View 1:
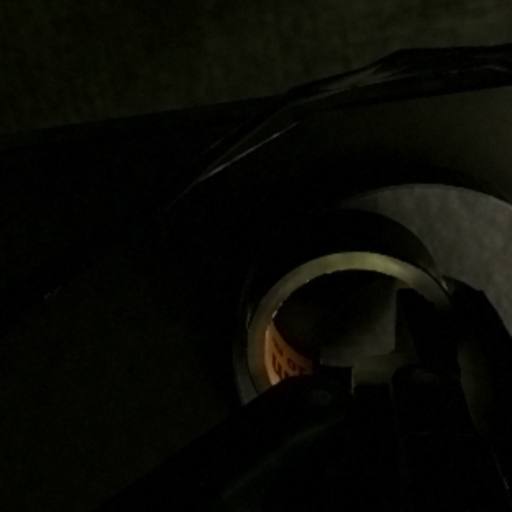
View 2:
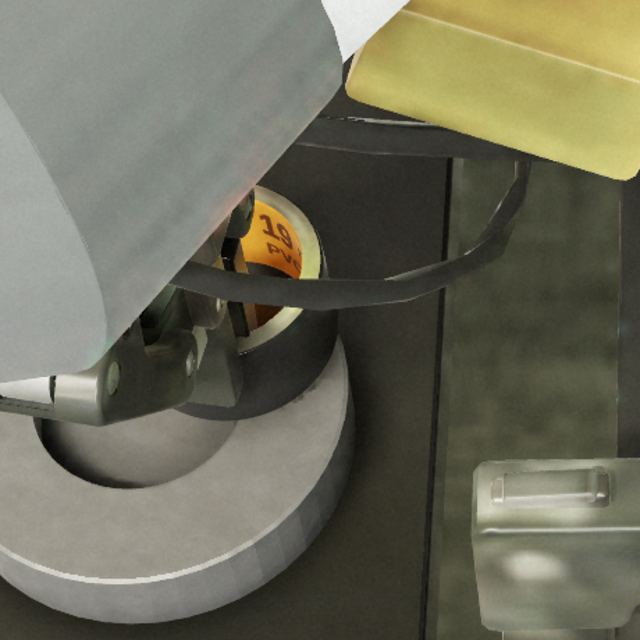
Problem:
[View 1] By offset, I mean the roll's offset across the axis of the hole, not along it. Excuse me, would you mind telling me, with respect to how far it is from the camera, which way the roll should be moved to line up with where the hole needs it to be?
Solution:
Farther from the camera

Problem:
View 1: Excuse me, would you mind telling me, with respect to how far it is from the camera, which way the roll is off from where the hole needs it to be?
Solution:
Too near the camera

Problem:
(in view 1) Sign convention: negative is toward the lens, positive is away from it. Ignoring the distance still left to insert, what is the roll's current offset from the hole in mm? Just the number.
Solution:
-21.4

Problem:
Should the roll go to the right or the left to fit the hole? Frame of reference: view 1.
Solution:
It should go to the right.

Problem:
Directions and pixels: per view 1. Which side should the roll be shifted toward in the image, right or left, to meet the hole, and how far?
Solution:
Right, 13.6 mm

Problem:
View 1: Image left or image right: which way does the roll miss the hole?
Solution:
Image left
